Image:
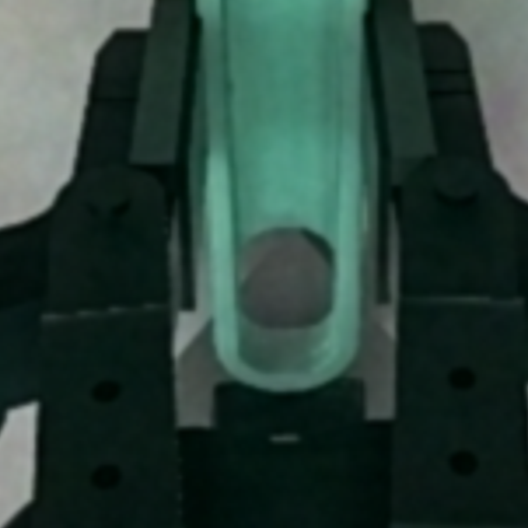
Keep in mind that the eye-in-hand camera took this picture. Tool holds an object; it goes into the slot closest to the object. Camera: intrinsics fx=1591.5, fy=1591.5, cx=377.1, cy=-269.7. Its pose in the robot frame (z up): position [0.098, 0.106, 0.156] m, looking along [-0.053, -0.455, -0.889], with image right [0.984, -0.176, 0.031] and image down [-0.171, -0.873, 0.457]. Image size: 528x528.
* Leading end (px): (288, 370)
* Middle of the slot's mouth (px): (288, 407)
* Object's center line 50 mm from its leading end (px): (283, 103)
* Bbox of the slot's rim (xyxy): [209, 377, 366, 439]
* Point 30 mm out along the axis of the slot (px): (281, 256)
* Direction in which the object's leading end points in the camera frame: [-0.01, 0.90, 0.44]
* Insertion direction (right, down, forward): [0.01, 0.89, 0.46]
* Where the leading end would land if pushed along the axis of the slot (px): (288, 378)
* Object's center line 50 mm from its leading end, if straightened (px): (274, 107)
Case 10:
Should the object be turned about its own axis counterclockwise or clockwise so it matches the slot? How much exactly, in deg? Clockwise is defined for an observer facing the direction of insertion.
Clockwise, 2°
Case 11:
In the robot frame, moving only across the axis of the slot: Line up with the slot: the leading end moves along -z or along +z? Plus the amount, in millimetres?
+z, 5.1 mm
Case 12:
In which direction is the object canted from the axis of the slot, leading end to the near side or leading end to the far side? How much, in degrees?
Near side, 1°
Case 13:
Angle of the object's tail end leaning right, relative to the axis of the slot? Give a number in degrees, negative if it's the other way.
+1
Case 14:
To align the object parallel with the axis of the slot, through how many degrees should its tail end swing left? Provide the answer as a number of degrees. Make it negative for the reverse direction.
+1
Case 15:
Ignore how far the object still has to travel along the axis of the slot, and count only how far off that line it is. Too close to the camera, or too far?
Too far.
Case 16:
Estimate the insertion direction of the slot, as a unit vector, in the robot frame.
[-0.17, -0.99, 0.00]
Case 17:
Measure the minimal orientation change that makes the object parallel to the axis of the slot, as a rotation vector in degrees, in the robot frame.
[1, 0, 1]
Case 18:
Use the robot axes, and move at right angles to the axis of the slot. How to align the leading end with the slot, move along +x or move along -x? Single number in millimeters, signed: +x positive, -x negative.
+0.1
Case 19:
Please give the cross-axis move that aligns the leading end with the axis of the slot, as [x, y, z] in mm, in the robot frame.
[0.1, 0.0, 5.1]
